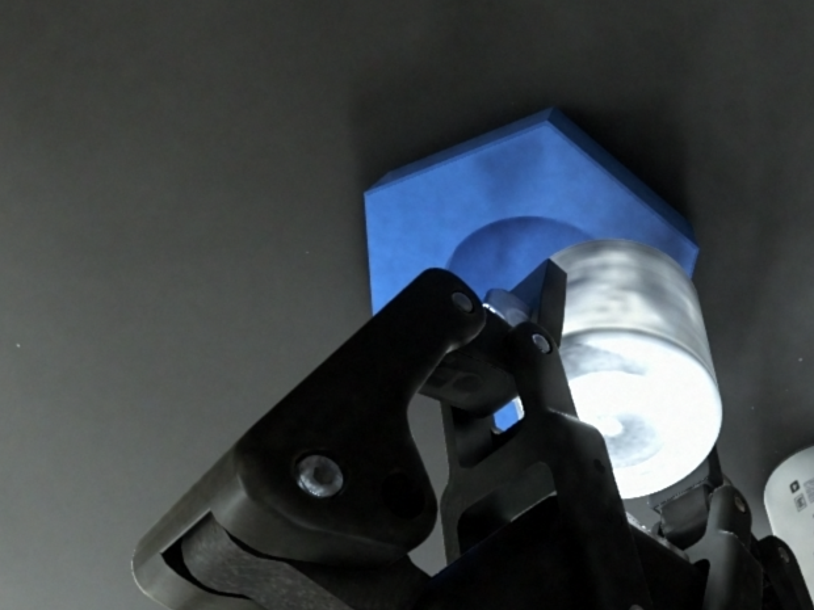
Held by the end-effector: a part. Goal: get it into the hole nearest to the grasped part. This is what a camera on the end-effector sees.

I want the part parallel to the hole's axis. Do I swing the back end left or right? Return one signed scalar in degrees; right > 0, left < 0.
-0.8

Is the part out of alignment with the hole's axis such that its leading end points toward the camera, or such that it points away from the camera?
toward

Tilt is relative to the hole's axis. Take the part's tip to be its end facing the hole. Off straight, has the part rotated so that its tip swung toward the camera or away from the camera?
Toward the camera
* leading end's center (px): (603, 321)
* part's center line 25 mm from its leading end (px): (602, 368)
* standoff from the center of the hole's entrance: 0.0024 m
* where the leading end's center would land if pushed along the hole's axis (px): (603, 317)
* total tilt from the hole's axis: 3.1 degrees
